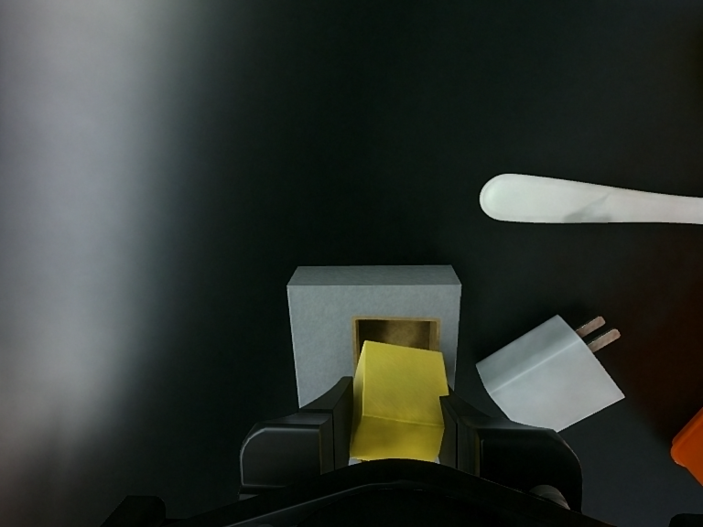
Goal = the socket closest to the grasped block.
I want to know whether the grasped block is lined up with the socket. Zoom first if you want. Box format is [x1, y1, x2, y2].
[230, 280, 440, 490]
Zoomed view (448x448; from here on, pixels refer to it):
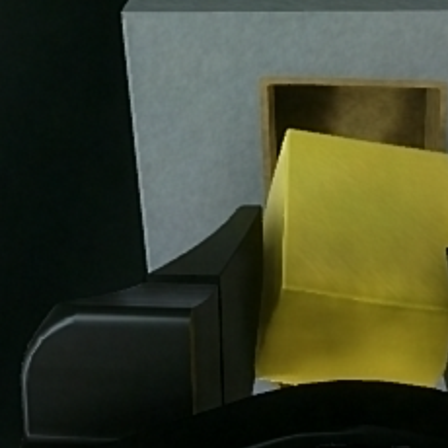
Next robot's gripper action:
Swing the grasped block's back end 18° closer to the camera, pivoting on its leading end. Roll it 12° counterclockwise, as seen from its back end. Then guide it straight in.
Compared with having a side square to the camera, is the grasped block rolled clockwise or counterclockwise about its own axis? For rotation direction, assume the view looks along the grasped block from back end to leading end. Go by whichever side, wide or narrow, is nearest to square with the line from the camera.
Clockwise
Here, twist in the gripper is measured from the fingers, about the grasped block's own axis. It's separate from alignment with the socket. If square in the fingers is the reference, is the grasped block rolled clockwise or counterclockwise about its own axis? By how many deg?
Clockwise, 13°
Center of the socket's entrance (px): (353, 160)
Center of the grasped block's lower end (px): (351, 190)
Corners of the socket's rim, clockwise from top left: (267, 84), (442, 84), (434, 232), (272, 229)
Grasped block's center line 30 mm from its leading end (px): (357, 327)
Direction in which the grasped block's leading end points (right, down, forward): [0.06, -0.61, 0.79]
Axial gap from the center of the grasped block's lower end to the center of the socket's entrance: 0.012 m
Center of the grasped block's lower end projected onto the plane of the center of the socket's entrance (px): (349, 159)
